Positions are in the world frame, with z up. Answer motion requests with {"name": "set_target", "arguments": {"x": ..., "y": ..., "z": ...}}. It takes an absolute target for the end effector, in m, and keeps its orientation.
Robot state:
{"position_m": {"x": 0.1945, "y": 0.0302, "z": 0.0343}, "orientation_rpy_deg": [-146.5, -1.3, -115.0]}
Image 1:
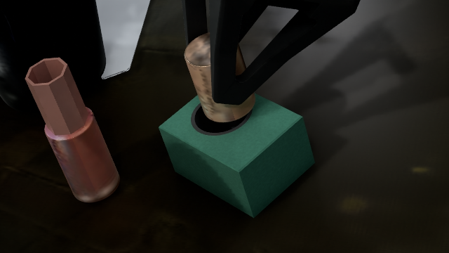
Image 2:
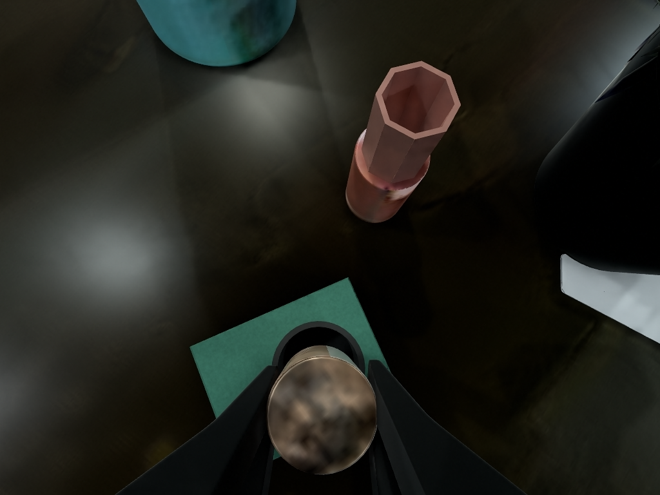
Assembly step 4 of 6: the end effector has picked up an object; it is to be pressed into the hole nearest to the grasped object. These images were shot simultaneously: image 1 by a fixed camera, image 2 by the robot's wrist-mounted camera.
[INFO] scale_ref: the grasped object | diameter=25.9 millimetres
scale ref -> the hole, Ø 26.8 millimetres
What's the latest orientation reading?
[-146.5, -1.3, -115.0]
